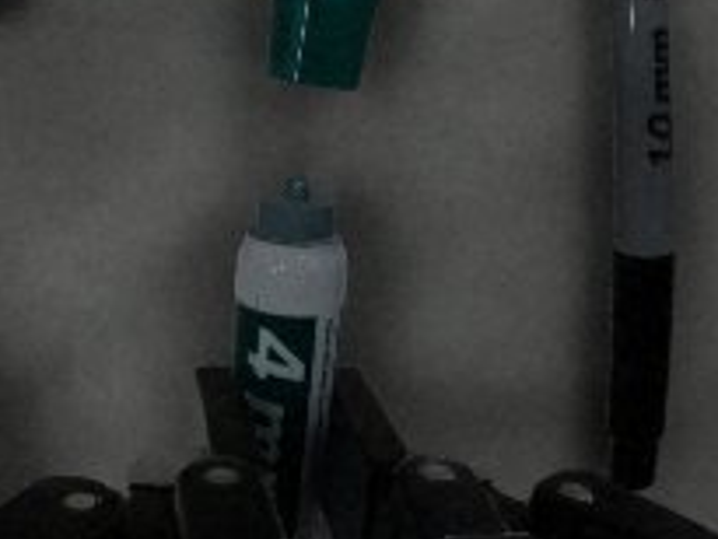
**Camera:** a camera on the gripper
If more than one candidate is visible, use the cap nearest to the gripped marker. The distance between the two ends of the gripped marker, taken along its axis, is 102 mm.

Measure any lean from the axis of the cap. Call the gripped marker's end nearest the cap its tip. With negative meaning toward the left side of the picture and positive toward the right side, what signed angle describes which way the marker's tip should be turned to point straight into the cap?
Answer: +5°
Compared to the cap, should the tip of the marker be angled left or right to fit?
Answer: Right.
